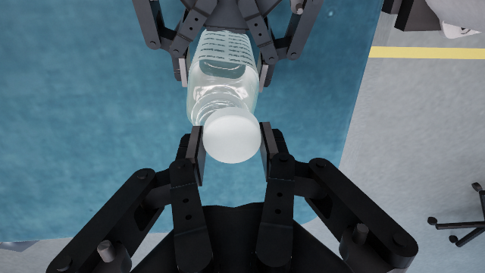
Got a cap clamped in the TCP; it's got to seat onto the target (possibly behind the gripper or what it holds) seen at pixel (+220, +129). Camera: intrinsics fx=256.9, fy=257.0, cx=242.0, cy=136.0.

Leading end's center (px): [231, 131]
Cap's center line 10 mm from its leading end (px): [232, 140]
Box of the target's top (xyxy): [197, 109, 243, 146]
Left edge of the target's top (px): [197, 128]
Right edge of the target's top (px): [243, 129]
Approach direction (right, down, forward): [-0.05, -0.58, 0.81]
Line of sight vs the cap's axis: 34 degrees
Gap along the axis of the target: 5.0 mm
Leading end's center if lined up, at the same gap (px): [220, 133]
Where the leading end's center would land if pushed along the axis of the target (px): [231, 127]
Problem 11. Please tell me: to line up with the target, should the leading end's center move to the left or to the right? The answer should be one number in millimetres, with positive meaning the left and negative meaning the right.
7.9
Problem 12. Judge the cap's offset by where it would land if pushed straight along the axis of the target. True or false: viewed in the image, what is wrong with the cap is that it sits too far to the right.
True
